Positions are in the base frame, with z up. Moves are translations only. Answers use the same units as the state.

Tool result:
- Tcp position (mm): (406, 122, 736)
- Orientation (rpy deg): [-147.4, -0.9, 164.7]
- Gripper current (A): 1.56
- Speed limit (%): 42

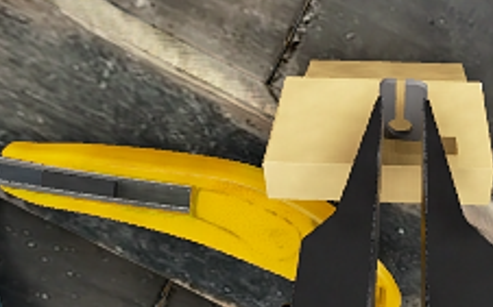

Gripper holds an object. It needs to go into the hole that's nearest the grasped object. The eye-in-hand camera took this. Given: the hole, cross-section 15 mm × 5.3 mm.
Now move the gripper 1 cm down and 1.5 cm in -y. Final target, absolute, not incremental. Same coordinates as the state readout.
(406, 107, 726)
